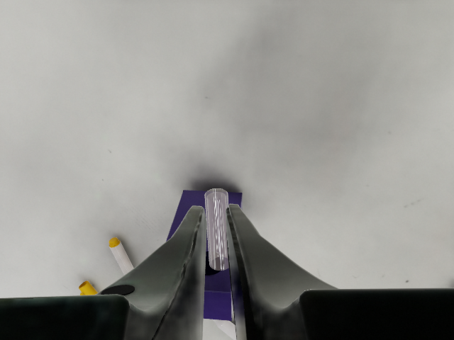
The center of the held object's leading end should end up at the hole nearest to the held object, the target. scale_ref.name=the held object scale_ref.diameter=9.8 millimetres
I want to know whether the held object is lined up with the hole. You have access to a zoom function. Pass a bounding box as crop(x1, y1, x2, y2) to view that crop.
crop(150, 150, 290, 290)
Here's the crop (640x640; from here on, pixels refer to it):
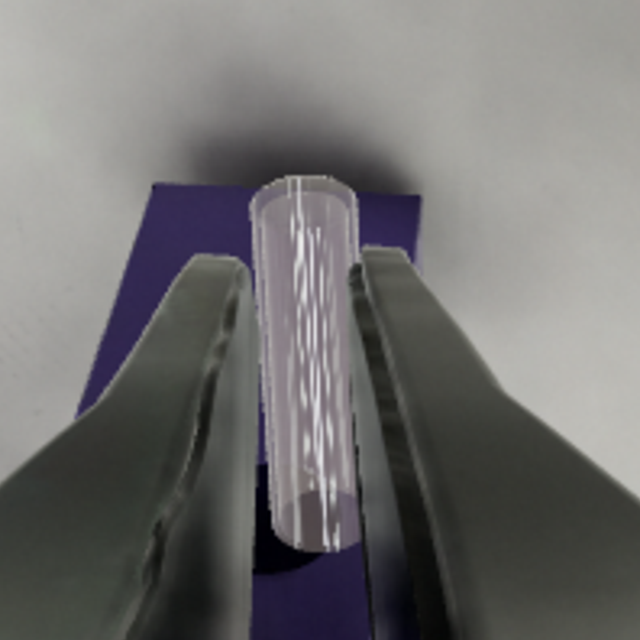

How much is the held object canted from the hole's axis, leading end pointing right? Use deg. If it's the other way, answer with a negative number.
+1

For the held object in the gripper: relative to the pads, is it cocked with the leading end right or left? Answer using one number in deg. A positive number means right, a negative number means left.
+1

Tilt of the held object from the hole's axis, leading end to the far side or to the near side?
Near side

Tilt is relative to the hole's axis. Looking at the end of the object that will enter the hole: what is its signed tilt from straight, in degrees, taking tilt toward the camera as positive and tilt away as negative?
8°

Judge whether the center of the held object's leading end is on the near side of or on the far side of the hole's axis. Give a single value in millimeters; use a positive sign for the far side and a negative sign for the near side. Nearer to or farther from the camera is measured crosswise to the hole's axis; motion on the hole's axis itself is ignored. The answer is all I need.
-5.4

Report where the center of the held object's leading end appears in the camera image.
(322, 517)

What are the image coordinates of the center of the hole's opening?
(270, 517)

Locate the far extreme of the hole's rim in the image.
(267, 463)

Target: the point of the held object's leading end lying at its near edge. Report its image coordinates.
(325, 552)

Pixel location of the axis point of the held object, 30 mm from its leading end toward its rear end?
(306, 247)

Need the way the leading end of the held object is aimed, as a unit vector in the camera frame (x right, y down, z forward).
[0.04, 0.90, 0.43]

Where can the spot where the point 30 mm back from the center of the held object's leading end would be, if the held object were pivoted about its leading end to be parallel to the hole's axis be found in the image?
(312, 276)

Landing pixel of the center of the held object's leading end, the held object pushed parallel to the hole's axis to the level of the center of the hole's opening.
(324, 556)
